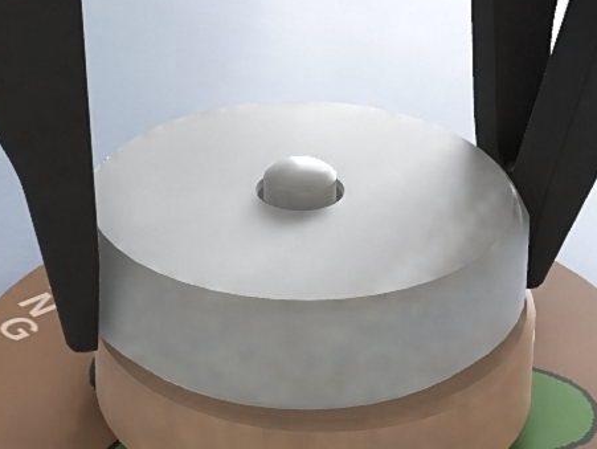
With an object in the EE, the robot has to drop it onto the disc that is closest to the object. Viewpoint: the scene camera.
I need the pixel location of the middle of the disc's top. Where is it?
(312, 291)
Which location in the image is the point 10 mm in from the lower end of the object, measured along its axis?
(299, 224)
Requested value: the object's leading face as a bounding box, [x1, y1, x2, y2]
[89, 195, 512, 416]
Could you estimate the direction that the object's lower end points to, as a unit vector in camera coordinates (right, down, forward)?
[0.02, 0.94, 0.34]
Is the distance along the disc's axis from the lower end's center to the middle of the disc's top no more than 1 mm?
Yes
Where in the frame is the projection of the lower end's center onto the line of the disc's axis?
(312, 286)
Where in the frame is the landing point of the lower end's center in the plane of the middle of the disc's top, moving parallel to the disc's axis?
(299, 298)
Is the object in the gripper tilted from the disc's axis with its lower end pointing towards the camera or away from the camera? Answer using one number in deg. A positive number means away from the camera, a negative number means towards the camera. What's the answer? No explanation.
-1
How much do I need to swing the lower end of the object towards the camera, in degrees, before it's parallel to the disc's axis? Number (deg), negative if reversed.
-1
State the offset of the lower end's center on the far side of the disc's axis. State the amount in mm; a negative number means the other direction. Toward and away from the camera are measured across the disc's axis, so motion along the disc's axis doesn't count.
-1.9
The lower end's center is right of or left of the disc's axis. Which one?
Left
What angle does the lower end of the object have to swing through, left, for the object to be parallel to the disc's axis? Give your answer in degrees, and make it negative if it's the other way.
0
